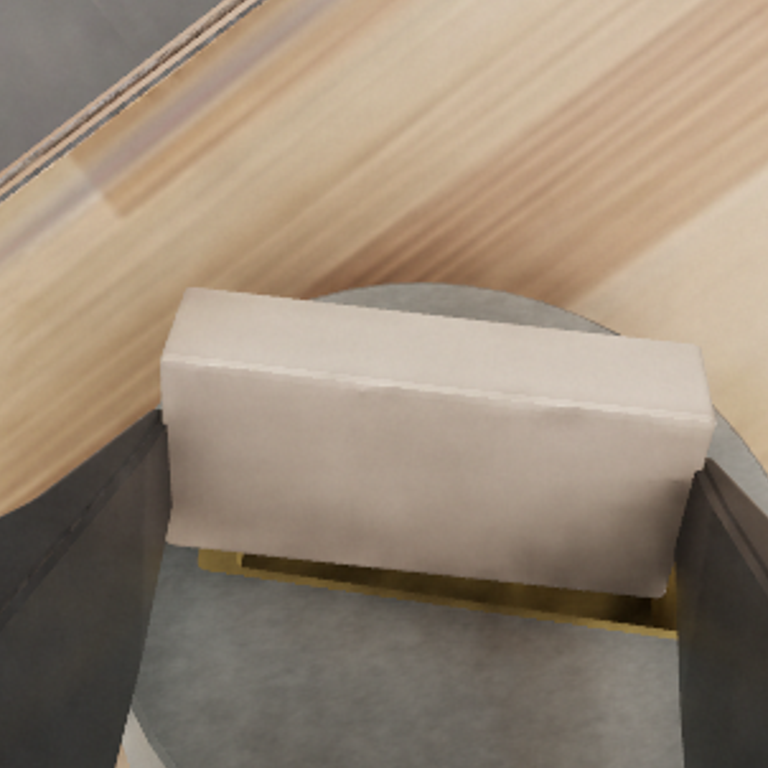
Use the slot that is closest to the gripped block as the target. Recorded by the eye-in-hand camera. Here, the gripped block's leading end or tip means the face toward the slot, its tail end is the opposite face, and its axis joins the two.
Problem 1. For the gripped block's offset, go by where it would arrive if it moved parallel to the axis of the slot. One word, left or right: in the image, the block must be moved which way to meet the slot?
right

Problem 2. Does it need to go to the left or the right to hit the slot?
right

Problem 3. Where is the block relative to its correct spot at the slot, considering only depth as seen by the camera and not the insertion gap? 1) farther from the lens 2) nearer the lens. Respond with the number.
2

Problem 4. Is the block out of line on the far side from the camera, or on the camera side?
On the camera side, 7.3 mm.

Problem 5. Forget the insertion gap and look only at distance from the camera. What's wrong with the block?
Too close to the camera.

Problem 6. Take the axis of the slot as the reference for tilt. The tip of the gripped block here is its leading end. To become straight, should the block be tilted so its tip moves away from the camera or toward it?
It should be tilted so its tip moves away from the camera.

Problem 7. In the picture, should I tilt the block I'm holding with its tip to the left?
Yes
